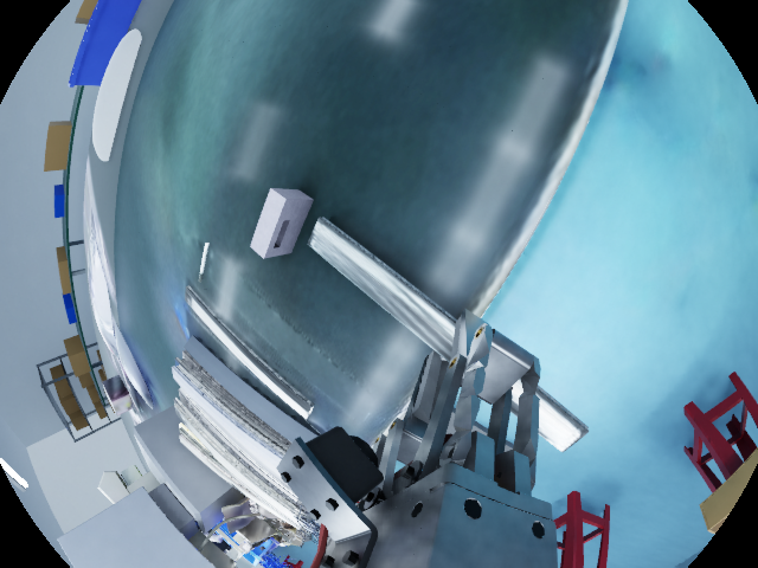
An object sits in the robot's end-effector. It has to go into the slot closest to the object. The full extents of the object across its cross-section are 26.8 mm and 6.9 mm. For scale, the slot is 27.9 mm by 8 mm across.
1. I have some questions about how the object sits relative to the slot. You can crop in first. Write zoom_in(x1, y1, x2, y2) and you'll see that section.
zoom_in(230, 140, 420, 330)
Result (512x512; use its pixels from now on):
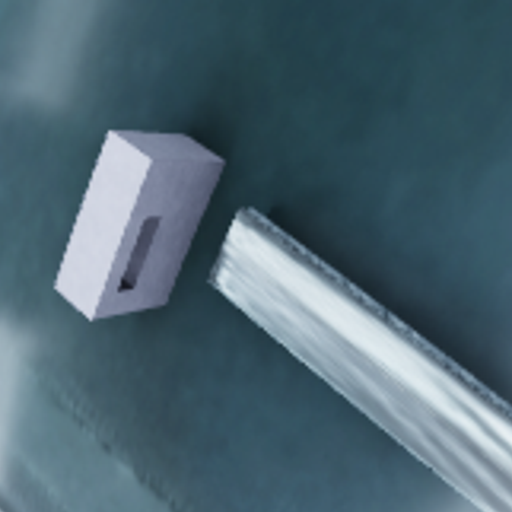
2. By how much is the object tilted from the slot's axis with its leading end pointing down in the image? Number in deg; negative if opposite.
-2
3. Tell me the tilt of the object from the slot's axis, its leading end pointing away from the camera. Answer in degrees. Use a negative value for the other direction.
4
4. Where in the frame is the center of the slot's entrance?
(139, 254)
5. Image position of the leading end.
(230, 244)
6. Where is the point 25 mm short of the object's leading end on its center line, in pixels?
(284, 288)
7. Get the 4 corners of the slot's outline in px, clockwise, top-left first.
(145, 217), (162, 216), (133, 289), (117, 292)
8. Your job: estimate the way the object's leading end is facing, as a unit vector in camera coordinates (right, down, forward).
[-0.74, -0.60, 0.30]
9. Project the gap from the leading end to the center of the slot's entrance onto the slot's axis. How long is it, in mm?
24.5 mm
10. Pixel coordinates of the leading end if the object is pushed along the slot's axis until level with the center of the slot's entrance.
(178, 206)
